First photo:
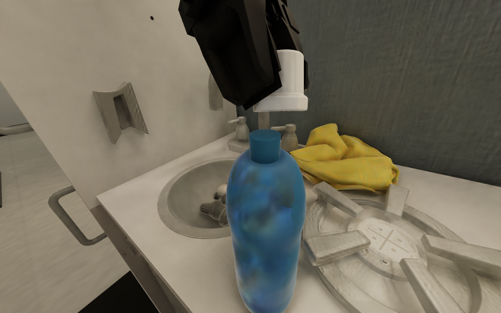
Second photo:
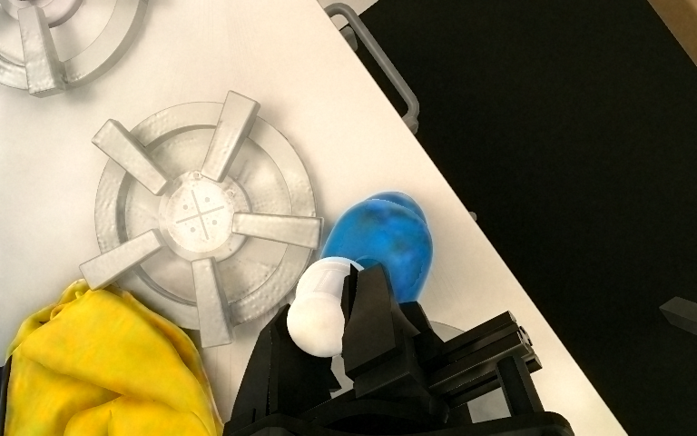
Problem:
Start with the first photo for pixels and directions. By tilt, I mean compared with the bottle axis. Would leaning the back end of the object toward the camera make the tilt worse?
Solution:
No

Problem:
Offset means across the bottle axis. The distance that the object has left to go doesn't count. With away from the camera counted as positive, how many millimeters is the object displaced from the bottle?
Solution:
6.3 mm

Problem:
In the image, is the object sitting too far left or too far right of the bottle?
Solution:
Right
